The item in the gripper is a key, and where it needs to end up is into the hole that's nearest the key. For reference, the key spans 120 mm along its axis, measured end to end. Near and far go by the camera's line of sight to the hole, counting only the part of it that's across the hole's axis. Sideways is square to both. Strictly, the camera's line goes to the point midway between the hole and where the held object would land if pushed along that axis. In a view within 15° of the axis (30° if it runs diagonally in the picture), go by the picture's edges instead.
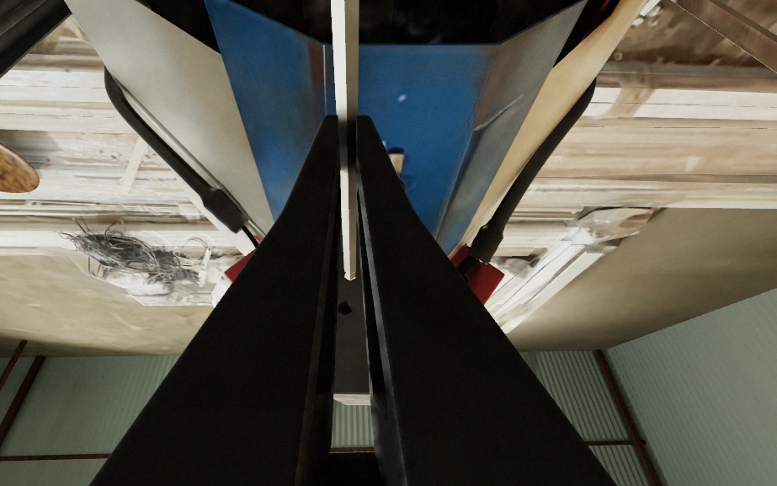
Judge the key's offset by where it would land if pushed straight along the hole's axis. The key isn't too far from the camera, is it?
Yes, it is.

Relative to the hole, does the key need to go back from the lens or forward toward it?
Forward toward the lens, 6 mm.

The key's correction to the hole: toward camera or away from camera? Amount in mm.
Toward camera, 6 mm.

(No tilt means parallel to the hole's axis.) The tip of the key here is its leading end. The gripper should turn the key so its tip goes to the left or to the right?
So the tip goes to the right.

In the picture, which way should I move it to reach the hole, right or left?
left
